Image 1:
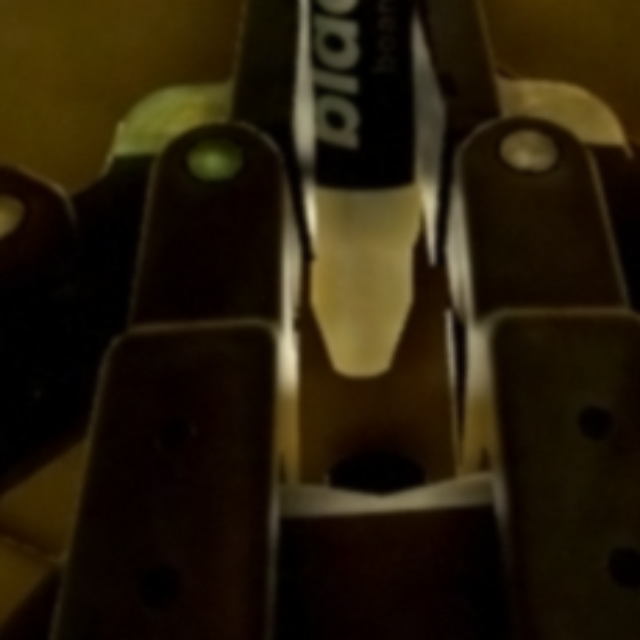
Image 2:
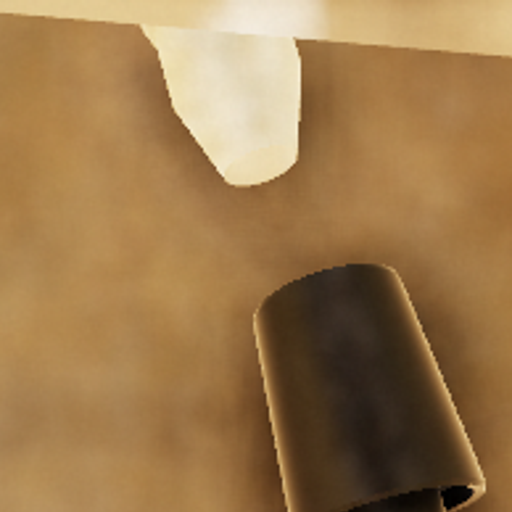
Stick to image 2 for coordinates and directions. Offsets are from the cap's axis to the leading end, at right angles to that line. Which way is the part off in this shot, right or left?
It's off to the left.

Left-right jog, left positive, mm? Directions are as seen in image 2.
-3 mm

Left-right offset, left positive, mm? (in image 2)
3 mm

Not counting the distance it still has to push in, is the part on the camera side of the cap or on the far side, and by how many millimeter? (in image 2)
On the far side, 2 mm.

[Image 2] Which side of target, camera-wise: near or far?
Far.

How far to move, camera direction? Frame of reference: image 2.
2 mm toward the camera.
